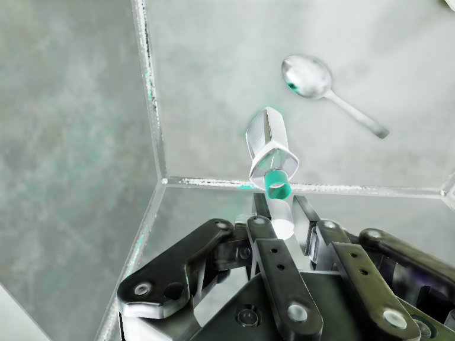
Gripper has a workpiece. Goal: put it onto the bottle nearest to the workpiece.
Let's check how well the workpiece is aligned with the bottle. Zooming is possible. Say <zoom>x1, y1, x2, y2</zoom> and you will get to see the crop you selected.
<zoom>220, 160, 320, 260</zoom>
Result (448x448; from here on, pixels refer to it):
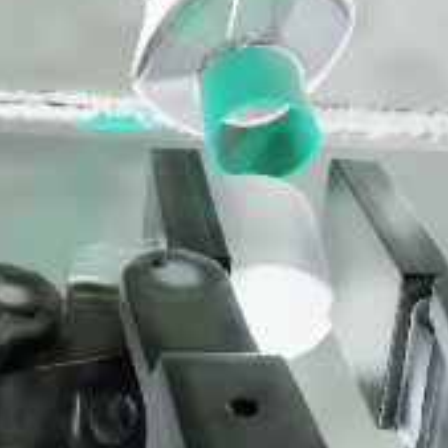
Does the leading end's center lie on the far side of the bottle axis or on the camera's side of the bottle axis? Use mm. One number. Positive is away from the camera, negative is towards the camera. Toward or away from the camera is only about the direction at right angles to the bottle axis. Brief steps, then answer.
Leading end at (238, 227), bottle at (262, 142)
Gap along the axis ≈ 27.2 mm
Pushed straight on, it lands at (218, 117)
Its miss has a component of 33.4 px towards the camera
Scale that way ≈ 4.26 px/mm
Offset = 33.4 / 4.26 = 7.8 mm
So: -7.8
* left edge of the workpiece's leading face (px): (165, 240)
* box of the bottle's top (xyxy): [206, 99, 319, 183]
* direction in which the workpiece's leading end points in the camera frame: [-0.01, -0.61, 0.79]
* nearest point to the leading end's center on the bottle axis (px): (288, 253)
